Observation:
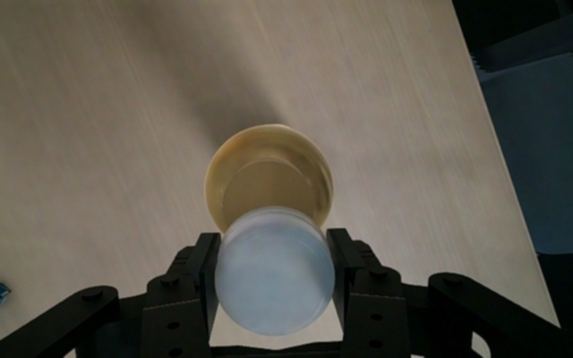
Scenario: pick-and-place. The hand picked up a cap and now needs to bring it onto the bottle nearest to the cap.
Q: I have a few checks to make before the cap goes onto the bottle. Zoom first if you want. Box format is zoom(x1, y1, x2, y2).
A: zoom(50, 28, 380, 358)
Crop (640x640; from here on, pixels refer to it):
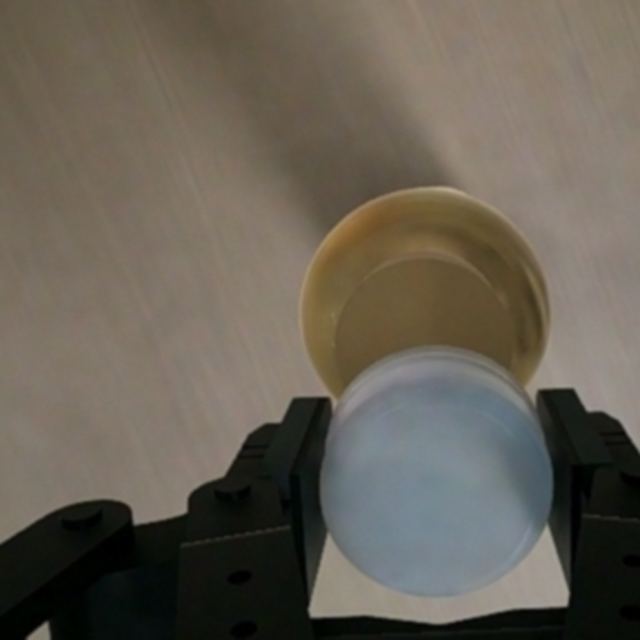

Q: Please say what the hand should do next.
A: Tilt the cap's back end 5 degrees up in the image, pivoting on its leading end. Shift the cap 2.2 mm left and 18.4 mm up in the image. Then guide it straight on.

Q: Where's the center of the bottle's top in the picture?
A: (423, 347)

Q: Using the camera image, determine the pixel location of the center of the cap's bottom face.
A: (435, 448)

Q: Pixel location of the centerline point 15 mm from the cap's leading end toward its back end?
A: (436, 481)

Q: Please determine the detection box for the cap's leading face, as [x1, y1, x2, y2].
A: [326, 344, 542, 547]

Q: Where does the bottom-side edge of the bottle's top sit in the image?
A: (424, 435)

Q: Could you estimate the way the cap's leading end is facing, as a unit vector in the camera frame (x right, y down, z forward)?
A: [-0.05, -0.19, 0.98]

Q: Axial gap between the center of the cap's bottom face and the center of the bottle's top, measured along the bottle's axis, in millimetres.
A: Unclear when looking along the axis: probably 0 to 11 mm. A look from the side would settle it.

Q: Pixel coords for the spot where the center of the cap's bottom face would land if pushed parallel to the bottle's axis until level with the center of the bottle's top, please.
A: (435, 437)
